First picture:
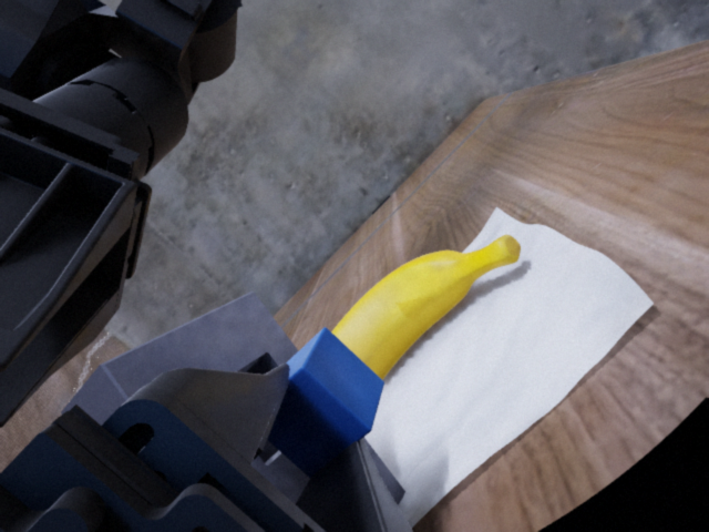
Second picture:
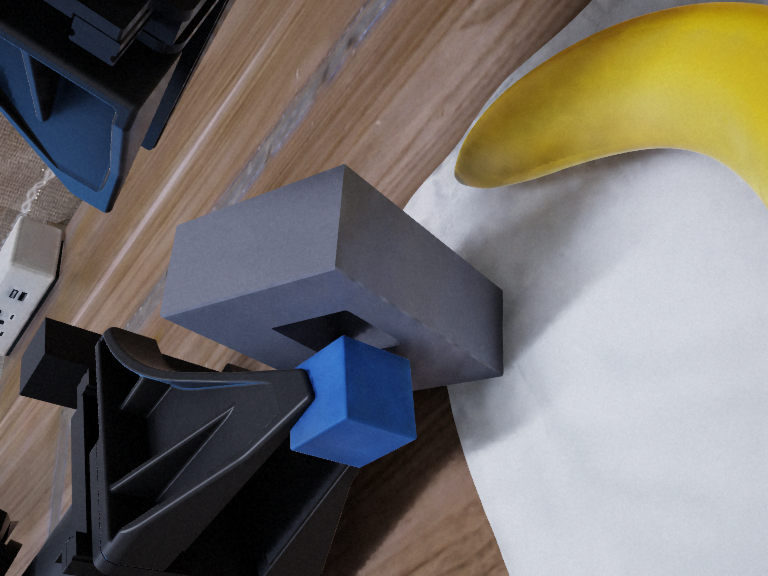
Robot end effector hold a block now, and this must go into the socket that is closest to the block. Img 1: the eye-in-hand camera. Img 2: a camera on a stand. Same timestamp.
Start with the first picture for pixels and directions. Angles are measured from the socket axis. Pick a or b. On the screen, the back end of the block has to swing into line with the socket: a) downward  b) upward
a
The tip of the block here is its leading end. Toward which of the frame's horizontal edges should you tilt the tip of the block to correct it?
Toward the top edge
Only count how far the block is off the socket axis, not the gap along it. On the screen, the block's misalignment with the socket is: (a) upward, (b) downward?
(b) downward
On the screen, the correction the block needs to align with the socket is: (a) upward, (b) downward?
(a) upward
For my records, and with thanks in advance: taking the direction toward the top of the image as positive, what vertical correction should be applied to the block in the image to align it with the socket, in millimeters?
+9.0 mm
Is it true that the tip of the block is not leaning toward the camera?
No
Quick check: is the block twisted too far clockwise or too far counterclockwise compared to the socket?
counterclockwise
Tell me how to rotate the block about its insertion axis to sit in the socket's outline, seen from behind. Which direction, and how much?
Clockwise, 14 degrees
